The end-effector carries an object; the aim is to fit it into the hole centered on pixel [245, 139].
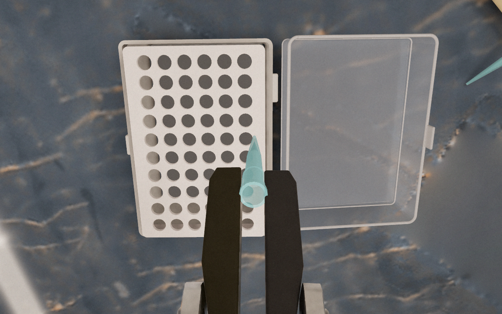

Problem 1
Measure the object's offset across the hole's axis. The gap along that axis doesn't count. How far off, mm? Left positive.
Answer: -4.8 mm
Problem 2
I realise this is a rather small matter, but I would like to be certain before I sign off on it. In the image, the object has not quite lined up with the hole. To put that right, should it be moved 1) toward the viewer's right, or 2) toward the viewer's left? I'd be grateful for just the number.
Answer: 2
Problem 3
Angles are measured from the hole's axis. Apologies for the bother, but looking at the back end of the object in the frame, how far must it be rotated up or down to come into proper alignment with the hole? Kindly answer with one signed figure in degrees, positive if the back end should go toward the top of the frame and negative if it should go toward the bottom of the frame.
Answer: +2°
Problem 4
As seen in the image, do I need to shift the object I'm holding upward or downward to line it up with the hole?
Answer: downward
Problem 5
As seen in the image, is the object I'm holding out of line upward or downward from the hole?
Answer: upward
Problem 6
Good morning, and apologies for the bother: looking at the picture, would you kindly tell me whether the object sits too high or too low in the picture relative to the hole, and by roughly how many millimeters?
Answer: Too high, by 6.1 mm
